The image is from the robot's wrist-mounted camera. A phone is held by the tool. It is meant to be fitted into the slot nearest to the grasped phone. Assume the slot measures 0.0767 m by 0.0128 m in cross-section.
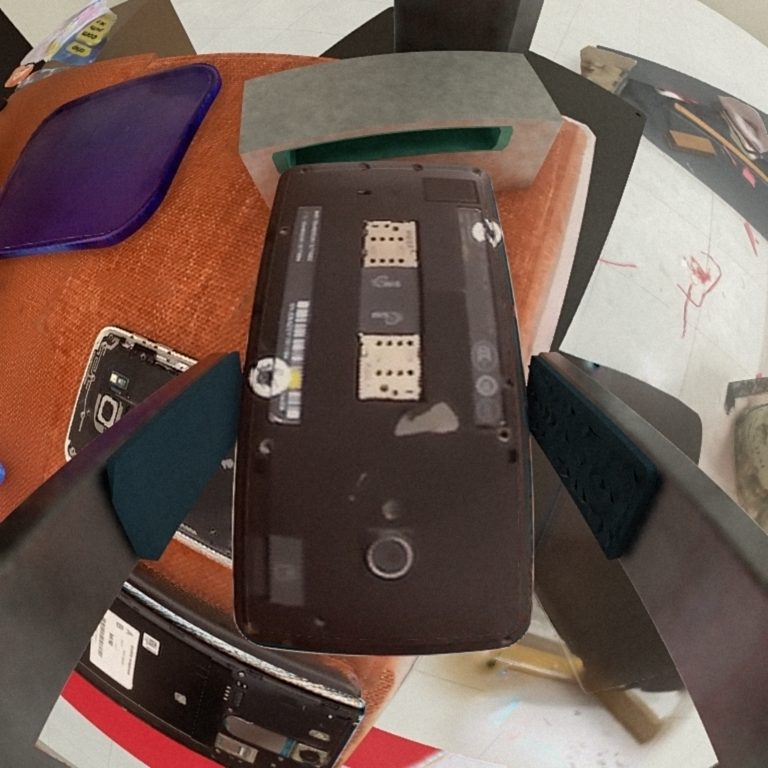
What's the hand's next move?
Swing the phone's rear end 7° right and 10° away from the camera, pivoting on its leading end. Shift the phone 5.8 mm right and 3.2 mm towards the camera. Then slide it straight in.
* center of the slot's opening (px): (395, 145)
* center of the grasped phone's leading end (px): (384, 168)
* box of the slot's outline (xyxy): [283, 127, 502, 173]
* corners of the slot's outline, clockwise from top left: (283, 151), (502, 127), (495, 149), (292, 173)
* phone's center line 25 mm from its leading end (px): (383, 219)
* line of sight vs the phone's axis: 41°
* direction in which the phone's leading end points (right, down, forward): [0.00, -0.96, 0.29]
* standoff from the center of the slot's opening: 7.5 mm
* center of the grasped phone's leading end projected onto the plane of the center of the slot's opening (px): (380, 153)
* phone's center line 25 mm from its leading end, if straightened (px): (396, 226)
